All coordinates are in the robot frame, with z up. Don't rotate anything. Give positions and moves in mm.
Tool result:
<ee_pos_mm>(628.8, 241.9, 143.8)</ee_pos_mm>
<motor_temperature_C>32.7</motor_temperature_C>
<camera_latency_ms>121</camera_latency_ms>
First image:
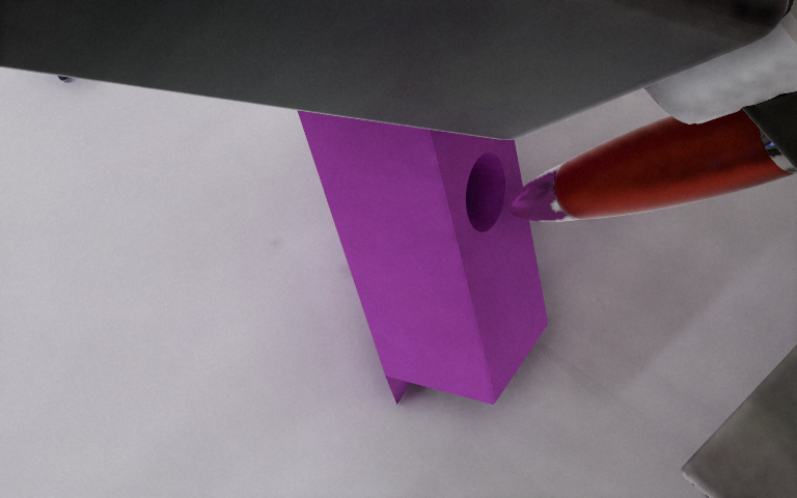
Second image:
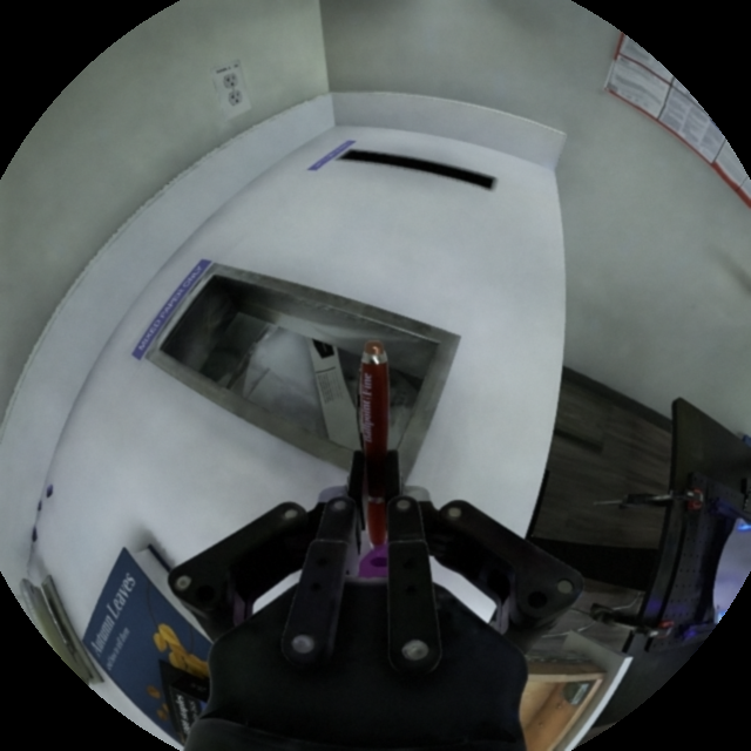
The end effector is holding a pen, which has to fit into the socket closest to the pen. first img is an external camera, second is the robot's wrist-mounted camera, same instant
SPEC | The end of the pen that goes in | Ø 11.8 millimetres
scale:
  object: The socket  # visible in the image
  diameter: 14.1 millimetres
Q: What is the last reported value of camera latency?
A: 121 ms
